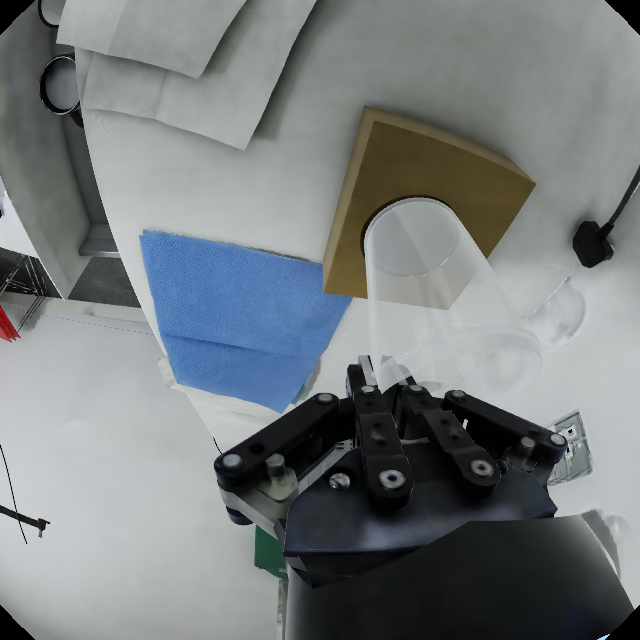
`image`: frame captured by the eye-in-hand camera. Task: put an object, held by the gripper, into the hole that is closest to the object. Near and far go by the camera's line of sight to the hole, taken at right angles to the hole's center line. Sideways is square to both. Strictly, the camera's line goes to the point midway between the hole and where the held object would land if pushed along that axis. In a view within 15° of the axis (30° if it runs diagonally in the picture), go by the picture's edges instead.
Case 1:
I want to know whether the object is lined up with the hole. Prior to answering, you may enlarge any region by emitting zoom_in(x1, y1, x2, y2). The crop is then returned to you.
zoom_in(240, 80, 590, 430)
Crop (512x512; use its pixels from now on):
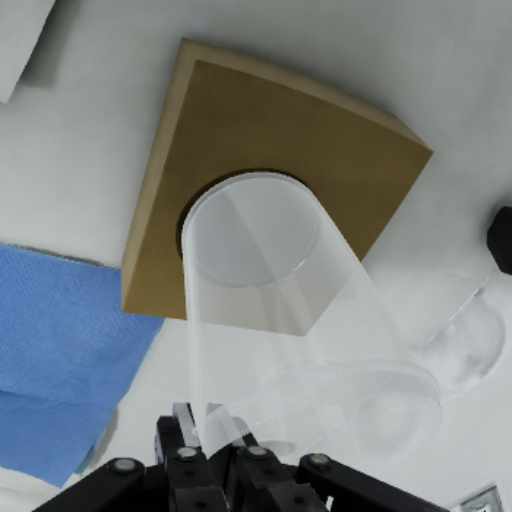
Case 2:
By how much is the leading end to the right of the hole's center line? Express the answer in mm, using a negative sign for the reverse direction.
1.1
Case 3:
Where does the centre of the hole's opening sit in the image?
(251, 234)
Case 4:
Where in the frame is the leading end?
(253, 233)
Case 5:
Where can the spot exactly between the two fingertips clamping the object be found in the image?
(195, 426)
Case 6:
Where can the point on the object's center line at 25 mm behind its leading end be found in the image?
(264, 264)
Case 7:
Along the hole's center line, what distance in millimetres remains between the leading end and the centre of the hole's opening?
1.4 mm
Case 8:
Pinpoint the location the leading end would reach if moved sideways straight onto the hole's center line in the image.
(252, 235)
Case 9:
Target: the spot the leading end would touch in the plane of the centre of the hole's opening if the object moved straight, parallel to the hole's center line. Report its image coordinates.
(253, 232)
